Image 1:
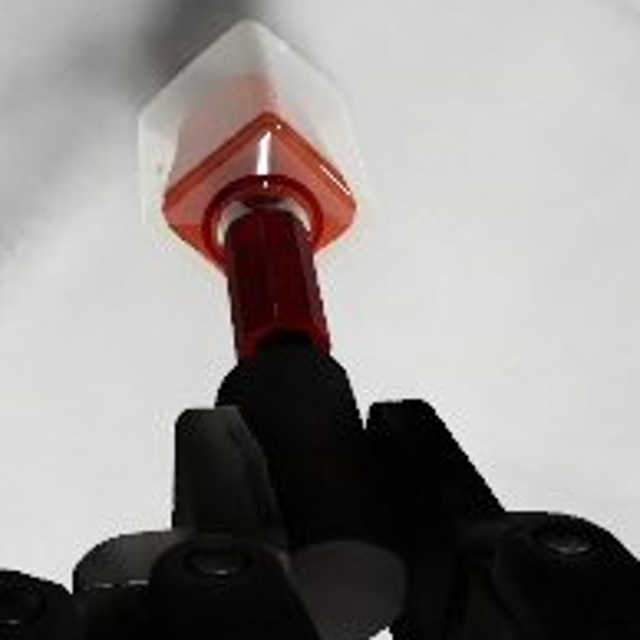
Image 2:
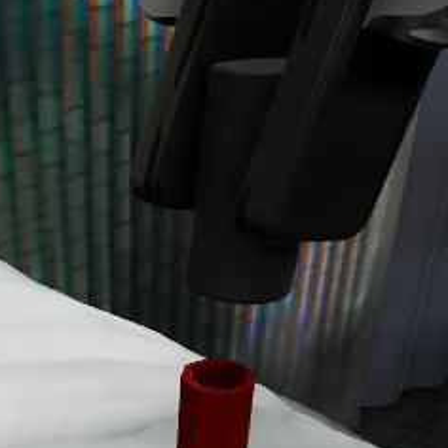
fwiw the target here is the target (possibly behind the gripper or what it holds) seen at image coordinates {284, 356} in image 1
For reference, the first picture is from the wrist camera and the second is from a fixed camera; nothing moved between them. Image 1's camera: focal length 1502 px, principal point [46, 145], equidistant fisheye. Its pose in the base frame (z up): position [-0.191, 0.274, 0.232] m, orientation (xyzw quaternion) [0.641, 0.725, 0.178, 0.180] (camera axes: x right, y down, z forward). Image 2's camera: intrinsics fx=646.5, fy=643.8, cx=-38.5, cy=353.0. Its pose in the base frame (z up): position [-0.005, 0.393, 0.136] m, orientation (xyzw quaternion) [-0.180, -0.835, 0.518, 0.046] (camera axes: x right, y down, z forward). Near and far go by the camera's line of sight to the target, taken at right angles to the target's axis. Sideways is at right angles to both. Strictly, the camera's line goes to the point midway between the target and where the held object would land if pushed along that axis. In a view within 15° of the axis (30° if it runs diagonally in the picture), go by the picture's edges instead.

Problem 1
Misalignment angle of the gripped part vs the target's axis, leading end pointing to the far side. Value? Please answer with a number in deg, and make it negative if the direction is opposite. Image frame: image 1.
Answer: +1
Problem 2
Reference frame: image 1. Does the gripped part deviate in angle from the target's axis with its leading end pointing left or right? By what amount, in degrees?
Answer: 3° left
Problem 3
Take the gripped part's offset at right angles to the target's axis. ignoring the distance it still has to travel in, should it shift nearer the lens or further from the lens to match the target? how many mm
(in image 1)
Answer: further from the lens, 5.3 mm
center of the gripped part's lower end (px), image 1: [283, 399]
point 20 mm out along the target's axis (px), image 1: [300, 457]
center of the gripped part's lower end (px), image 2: [236, 284]
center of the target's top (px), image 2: [218, 375]
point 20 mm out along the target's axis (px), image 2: [226, 268]
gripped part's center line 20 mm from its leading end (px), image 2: [256, 165]
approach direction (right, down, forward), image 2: [0.11, 0.88, 0.46]
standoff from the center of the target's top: 15.2 mm
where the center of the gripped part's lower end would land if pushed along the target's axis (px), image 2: [229, 362]
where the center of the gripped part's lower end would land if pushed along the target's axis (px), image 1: [271, 326]
